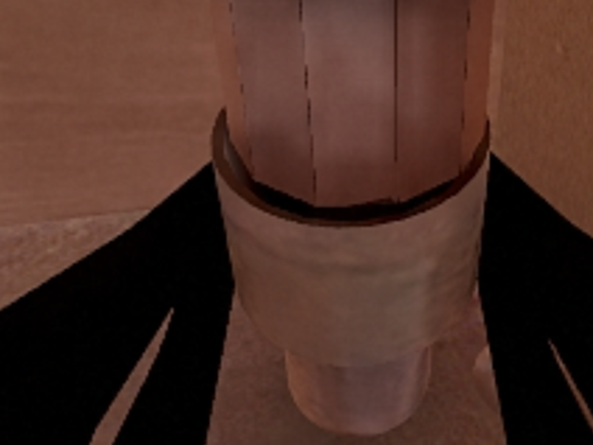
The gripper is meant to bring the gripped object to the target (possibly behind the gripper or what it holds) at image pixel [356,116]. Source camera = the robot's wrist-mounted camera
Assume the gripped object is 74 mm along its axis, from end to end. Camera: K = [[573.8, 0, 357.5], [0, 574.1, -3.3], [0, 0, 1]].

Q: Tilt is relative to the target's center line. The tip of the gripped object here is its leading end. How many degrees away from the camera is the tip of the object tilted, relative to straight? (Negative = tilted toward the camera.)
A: -2°
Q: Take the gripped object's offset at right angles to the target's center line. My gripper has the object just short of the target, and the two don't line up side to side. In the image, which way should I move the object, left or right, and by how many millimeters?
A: Right, 1.0 mm
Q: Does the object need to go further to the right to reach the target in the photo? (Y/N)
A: Y
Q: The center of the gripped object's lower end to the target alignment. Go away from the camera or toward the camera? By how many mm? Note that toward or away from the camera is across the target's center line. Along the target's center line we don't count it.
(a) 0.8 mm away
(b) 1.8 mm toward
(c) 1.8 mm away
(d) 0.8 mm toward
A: b
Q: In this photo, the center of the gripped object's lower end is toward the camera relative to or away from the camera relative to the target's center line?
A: Away
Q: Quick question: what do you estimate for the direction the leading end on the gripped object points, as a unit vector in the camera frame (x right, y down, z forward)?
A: [-0.02, -0.89, -0.46]
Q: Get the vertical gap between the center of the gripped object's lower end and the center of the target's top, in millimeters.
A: 2.0
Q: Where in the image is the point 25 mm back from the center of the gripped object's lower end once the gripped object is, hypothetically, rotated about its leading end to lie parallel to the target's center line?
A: (355, 231)
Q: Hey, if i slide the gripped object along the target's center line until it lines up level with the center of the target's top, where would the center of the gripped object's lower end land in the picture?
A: (350, 109)
